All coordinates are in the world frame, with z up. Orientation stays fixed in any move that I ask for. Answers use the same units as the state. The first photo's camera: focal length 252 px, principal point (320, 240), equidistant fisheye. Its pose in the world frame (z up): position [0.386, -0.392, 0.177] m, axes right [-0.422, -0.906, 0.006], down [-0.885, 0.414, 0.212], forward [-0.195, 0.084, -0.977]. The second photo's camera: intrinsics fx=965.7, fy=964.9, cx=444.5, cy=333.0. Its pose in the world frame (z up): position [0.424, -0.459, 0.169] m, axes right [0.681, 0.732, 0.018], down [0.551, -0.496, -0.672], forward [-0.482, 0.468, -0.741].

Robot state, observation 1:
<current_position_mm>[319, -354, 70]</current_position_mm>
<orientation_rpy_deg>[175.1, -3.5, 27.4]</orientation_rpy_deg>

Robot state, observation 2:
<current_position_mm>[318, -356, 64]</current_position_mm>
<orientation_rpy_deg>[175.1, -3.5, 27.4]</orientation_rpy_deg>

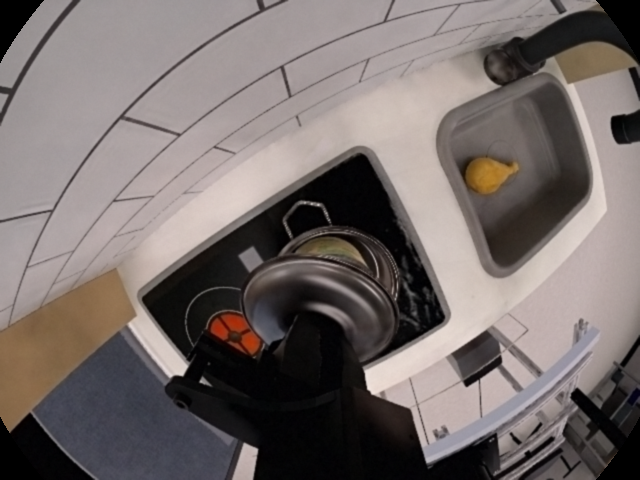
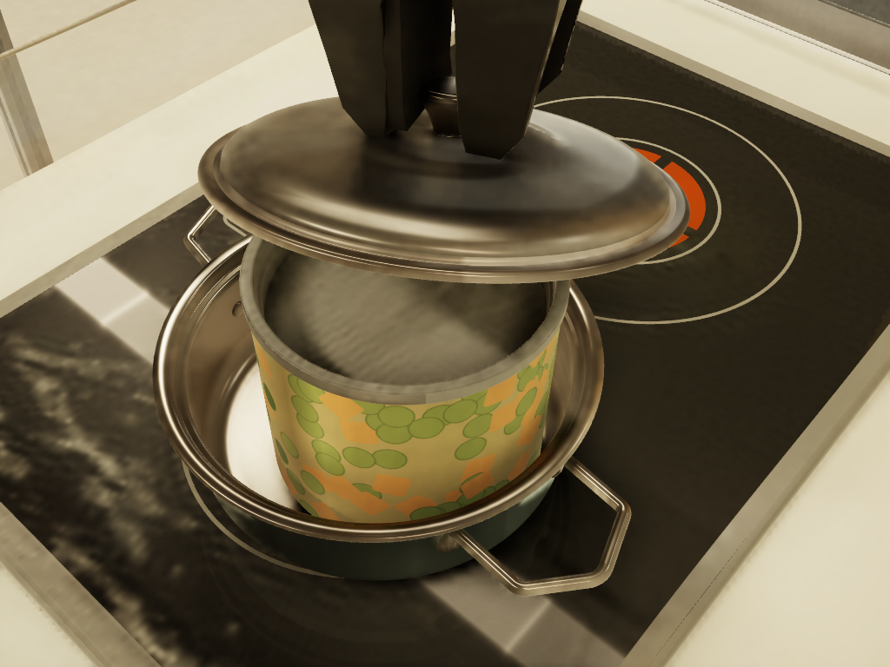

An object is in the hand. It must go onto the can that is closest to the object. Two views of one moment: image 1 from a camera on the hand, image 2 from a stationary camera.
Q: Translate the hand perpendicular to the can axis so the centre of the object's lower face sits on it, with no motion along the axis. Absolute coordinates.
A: [315, -363, 64]
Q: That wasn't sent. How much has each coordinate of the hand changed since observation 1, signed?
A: [-1, -2, -6]
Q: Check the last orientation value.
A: [175.1, -3.5, 27.4]
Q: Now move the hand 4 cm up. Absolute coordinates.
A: [318, -356, 104]
